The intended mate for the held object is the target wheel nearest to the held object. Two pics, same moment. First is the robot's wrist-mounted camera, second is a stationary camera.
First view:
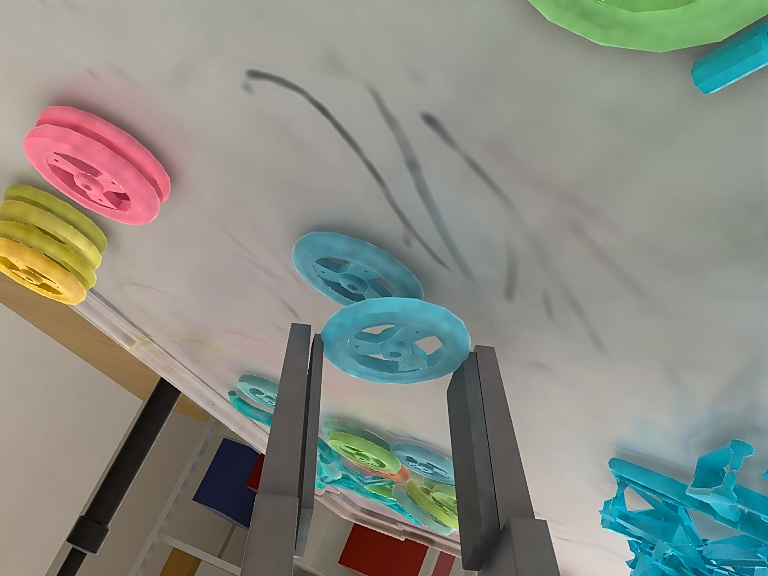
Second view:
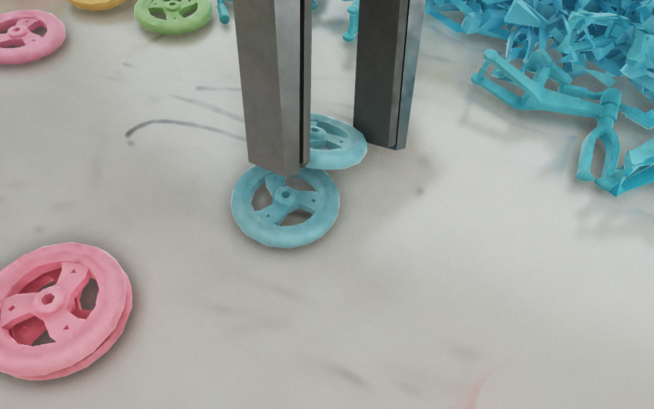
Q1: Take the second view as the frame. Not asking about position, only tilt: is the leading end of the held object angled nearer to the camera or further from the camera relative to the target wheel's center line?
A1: nearer
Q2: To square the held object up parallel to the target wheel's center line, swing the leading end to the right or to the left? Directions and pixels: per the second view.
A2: right
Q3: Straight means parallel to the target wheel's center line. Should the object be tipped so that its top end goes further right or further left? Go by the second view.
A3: left
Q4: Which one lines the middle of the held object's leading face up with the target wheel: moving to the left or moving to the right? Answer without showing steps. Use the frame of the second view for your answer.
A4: left
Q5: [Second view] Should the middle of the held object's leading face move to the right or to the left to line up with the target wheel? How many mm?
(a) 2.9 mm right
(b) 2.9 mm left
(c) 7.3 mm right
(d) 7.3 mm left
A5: d
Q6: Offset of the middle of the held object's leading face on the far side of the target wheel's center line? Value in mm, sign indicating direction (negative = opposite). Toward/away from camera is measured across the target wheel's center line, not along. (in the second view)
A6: 11.5
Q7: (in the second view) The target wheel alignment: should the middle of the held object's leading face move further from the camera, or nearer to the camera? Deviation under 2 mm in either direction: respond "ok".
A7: nearer
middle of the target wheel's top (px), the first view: (352,287)
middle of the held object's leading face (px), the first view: (395,333)
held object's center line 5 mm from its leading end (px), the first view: (395,354)
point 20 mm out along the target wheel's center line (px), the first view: (313,368)
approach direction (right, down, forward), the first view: [0.38, -0.84, 0.39]
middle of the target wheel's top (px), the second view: (285,194)
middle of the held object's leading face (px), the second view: (312,146)
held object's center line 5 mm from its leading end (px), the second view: (315,129)
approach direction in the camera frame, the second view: [-0.06, 0.59, 0.81]
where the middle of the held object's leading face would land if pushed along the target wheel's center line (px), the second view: (311,163)
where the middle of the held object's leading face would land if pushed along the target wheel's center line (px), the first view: (409,302)
